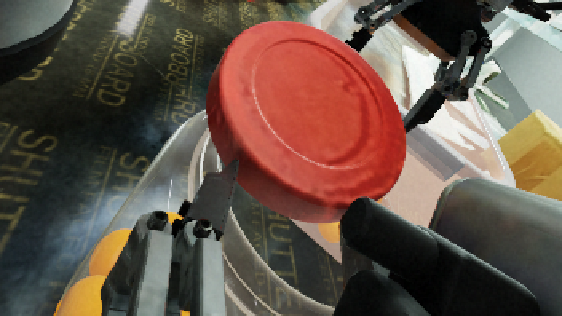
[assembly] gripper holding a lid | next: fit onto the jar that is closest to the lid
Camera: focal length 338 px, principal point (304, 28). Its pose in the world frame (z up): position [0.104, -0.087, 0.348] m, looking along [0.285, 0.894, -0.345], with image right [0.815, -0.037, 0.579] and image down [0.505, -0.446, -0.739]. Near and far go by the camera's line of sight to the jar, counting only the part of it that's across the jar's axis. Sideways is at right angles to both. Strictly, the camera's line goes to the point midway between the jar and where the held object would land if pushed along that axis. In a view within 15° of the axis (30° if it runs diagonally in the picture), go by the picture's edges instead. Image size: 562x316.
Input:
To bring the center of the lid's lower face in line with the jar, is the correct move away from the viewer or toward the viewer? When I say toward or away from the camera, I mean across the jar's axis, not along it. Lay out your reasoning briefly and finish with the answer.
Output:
Leading end at (304, 114), jar at (315, 181)
Gap along the axis ≈ 21.1 mm
Pushed straight on, it lands at (286, 135)
Its miss has a component of 10.5 px away from the viewer
Scale that way ≈ 0.95 px/mm
Offset = 10.5 / 0.95 = 11.1 mm
Answer: Toward
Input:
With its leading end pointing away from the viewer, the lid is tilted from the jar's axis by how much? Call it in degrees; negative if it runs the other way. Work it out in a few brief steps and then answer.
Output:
Leading end at (304, 114)
20 mm back along its center line: (319, 97)
If it were straight, that would be at (323, 93)
The difference has a component of 4.0 px toward the viewer
At about 0.74 px/mm, that's 4.0 / 0.74 = 5.4 mm
Its back end leans asin(5.4 / 20) = 16° that way, so its leading end points away from the viewer
Answer: +16
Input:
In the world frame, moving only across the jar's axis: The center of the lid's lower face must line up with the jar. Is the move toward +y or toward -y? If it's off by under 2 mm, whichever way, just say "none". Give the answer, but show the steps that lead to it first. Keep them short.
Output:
Move to the right ≈ 33.1 mm, along [0.84, -0.54, 0.00]
Move away from the viewer ≈ -11.0 mm, along [0.54, 0.84, 0.00]
y: 33.1 × -0.54 + -11.0 × 0.84 = -27.1 mm
Answer: -y
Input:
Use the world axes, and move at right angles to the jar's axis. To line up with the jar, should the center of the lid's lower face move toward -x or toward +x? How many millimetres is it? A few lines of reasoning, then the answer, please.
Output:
Move to the right ≈ 33.1 mm, along [0.84, -0.54, 0.00]
Move away from the viewer ≈ -11.0 mm, along [0.54, 0.84, 0.00]
x: 33.1 × 0.84 + -11.0 × 0.54 = 21.9 mm
Answer: +x, 21.9 mm
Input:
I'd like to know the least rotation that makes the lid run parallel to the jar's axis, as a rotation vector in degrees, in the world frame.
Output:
[-14, 7, 0]
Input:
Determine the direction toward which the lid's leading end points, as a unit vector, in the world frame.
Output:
[0.13, 0.24, -0.96]
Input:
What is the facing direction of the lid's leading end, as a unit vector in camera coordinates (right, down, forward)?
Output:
[-0.46, 0.67, 0.58]
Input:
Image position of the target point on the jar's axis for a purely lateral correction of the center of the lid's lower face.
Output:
(336, 161)
